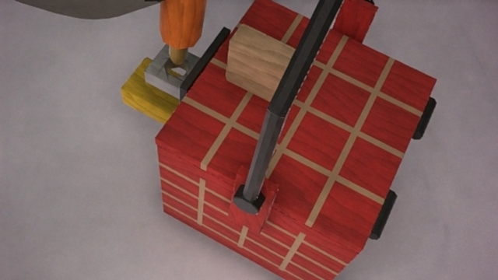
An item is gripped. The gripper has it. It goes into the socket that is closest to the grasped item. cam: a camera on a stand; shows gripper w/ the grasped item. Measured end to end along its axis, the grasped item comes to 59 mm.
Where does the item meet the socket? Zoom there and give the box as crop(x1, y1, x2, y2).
crop(130, 10, 230, 110)
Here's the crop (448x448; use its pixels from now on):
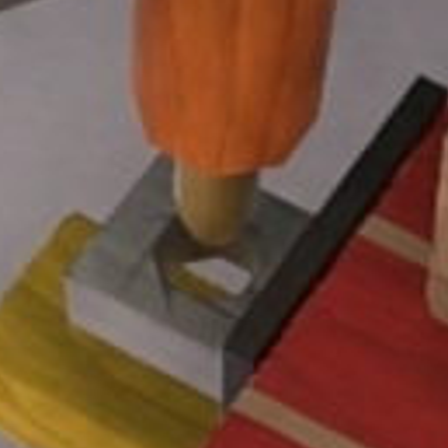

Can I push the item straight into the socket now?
Not yet. Tilt the item's tail end 4 degrees left, pivoting on its leading end. Then push it straight in.

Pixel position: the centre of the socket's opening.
[210, 253]

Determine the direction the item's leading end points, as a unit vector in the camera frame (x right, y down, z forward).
[-0.17, 0.47, 0.87]

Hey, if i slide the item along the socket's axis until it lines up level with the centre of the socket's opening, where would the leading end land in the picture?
[212, 254]

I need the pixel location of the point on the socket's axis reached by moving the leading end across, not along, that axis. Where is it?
[210, 229]

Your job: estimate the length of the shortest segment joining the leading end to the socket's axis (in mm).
0
